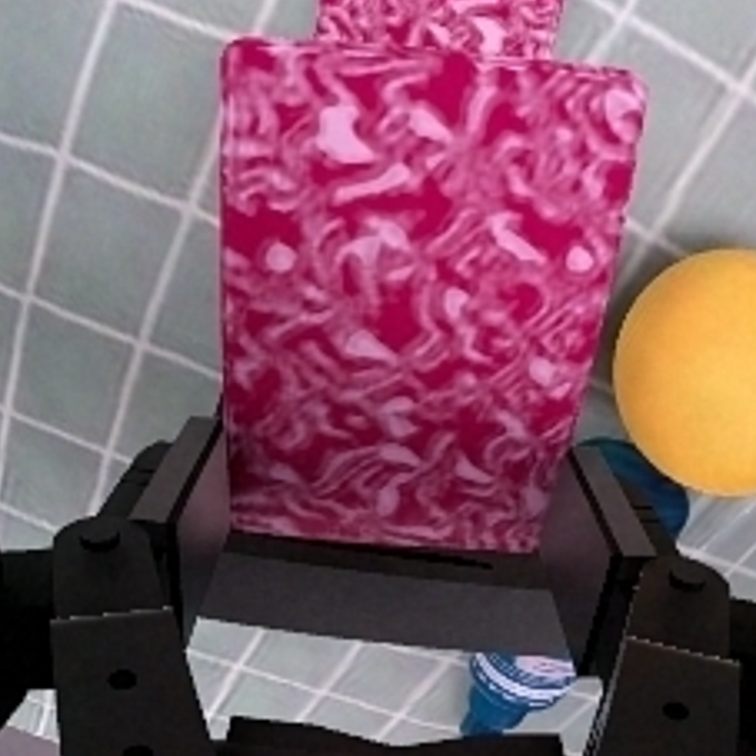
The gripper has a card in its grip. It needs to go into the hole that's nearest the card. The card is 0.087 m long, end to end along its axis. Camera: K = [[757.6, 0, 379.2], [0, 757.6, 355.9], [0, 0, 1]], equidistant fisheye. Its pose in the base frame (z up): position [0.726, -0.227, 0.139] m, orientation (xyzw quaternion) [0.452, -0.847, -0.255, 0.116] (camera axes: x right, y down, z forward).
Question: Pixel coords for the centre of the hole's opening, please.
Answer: (363, 548)
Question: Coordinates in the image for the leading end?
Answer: (384, 544)
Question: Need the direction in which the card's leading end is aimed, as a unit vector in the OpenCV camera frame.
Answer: [-0.08, 0.85, 0.53]
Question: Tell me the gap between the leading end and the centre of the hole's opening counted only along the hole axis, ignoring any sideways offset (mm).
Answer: 23.0
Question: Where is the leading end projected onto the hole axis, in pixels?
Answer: (380, 472)
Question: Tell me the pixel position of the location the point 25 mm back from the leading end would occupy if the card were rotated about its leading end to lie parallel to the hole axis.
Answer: (410, 441)
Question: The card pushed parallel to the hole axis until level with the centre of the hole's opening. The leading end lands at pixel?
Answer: (365, 619)
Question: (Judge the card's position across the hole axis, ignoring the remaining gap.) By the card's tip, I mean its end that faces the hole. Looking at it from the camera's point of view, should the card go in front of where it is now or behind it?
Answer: behind
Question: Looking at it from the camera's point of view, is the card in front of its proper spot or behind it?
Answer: front
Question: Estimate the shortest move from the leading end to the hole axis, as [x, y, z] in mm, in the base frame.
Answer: [1.0, 1.1, -19.9]
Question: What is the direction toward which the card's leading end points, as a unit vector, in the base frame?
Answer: [-0.78, 0.63, 0.01]
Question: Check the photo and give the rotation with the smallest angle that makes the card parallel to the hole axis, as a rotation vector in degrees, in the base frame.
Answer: [-1, -1, -5]
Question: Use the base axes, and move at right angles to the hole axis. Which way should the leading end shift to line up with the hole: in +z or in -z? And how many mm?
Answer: 19.9 mm -z
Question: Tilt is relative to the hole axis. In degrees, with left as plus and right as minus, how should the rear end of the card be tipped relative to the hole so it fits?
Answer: -5°
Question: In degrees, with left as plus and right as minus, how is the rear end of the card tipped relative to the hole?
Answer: +5°
